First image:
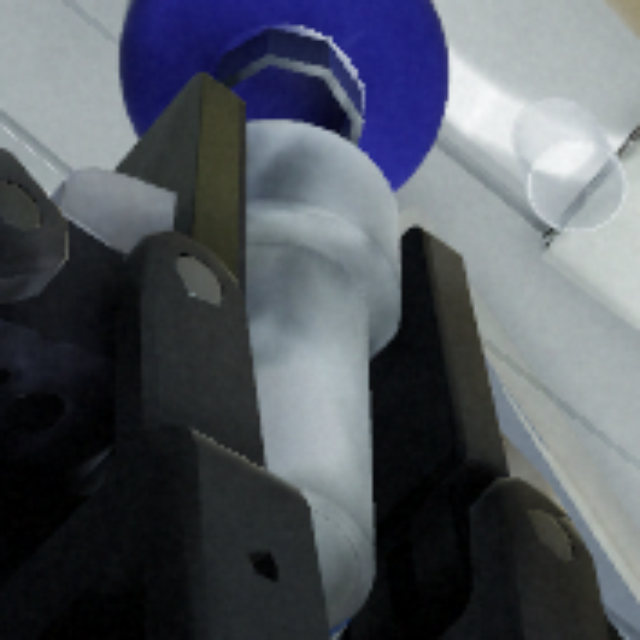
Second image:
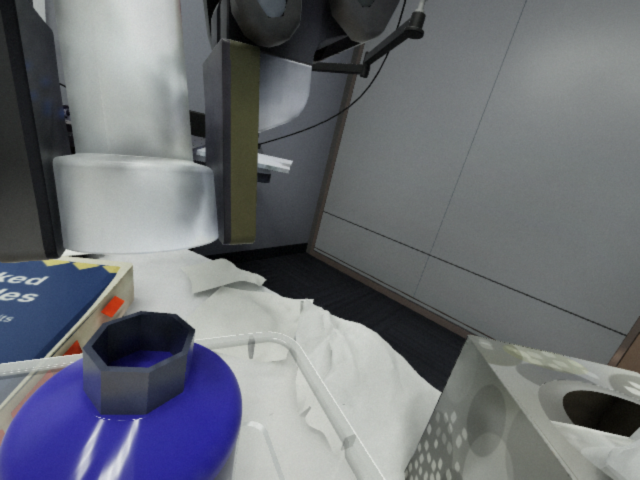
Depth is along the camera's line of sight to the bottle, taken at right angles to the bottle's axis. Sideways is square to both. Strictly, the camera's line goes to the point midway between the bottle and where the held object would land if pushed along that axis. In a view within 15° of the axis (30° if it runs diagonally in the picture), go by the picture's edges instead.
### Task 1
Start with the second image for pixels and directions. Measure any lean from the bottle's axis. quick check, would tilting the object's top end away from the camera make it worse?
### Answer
yes
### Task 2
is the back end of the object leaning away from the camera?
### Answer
yes
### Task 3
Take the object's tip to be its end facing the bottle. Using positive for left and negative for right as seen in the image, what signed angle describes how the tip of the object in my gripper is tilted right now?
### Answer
-6°
